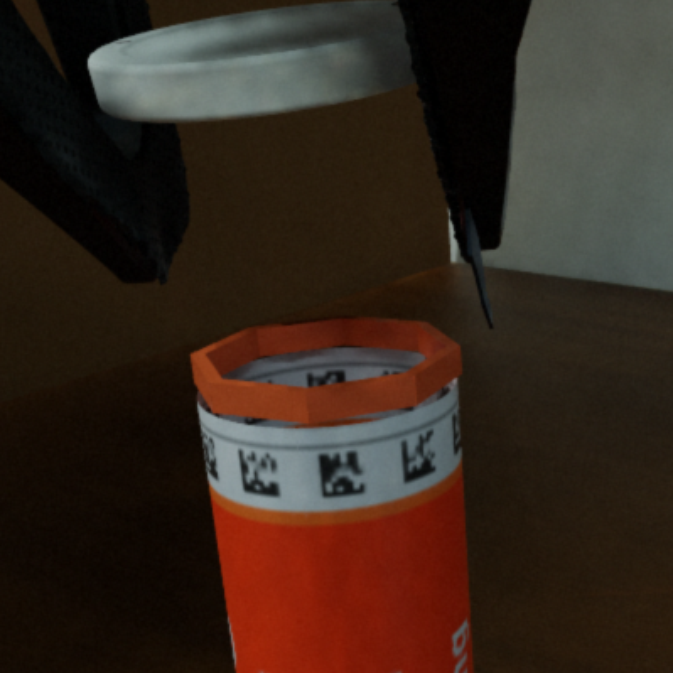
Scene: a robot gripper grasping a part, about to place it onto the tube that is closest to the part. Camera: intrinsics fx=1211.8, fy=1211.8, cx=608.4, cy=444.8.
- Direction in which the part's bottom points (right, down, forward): [0.10, 0.88, 0.46]
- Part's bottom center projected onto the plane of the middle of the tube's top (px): (309, 354)
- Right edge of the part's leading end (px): (452, 57)
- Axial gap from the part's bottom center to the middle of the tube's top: 28.0 mm
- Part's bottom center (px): (281, 81)
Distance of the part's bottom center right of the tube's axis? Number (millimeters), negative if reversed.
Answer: -1.8
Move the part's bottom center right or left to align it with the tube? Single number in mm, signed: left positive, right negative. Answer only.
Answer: -1.8
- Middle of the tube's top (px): (326, 349)
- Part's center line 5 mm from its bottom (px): (270, 28)
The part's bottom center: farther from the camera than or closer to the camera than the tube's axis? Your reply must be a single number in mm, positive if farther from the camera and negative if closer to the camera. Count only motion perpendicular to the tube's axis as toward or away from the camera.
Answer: -1.2
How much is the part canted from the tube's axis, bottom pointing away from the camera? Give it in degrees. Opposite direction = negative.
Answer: 4.9
